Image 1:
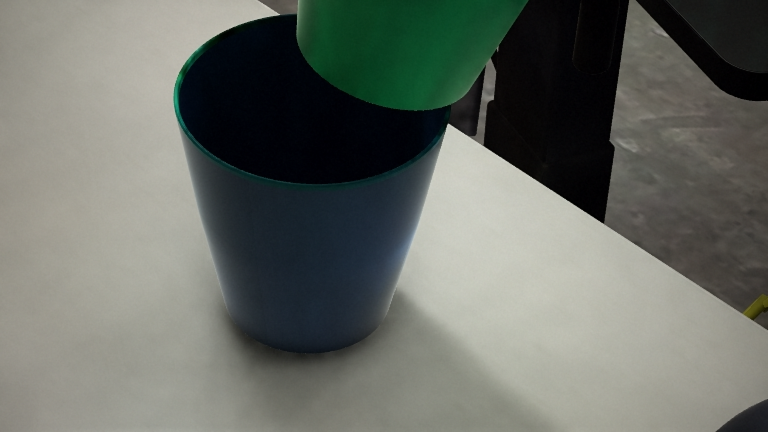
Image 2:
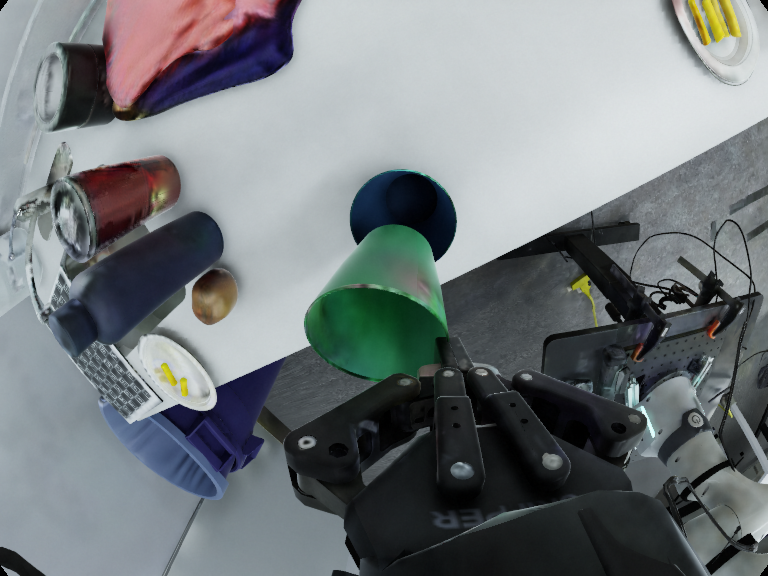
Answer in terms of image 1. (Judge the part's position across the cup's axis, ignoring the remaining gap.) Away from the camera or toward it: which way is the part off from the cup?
away
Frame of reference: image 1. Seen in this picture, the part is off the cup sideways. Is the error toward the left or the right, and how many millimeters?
Toward the right, 20 mm
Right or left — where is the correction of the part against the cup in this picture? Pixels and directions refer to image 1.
Left
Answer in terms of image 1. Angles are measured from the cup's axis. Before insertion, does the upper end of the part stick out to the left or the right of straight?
right
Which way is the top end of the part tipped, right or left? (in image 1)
It's tipped right.
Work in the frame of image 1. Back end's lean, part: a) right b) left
a
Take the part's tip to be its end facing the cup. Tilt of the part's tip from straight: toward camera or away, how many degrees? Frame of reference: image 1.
Toward, 2°
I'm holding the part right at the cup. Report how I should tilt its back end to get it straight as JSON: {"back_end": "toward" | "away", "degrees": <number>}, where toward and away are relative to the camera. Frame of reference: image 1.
{"back_end": "toward", "degrees": 2}
